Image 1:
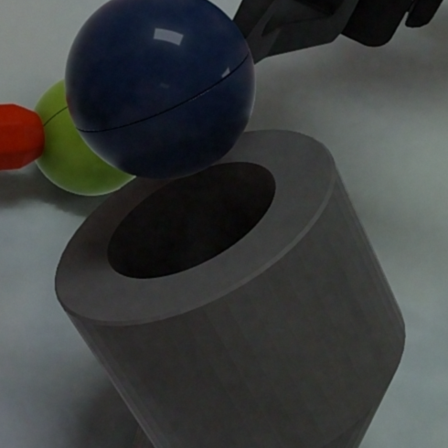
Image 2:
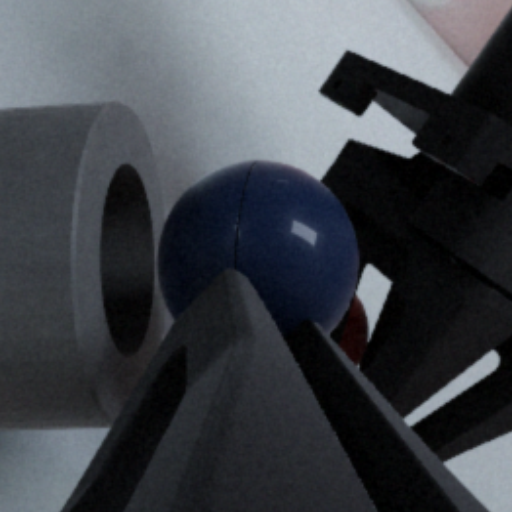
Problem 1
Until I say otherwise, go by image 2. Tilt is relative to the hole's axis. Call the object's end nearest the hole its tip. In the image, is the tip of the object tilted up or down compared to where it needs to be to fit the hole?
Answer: up
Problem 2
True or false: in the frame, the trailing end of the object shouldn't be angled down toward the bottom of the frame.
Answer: True
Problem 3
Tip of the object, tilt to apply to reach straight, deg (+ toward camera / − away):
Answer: 5°
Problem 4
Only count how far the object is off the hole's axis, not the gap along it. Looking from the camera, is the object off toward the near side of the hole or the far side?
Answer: Near side
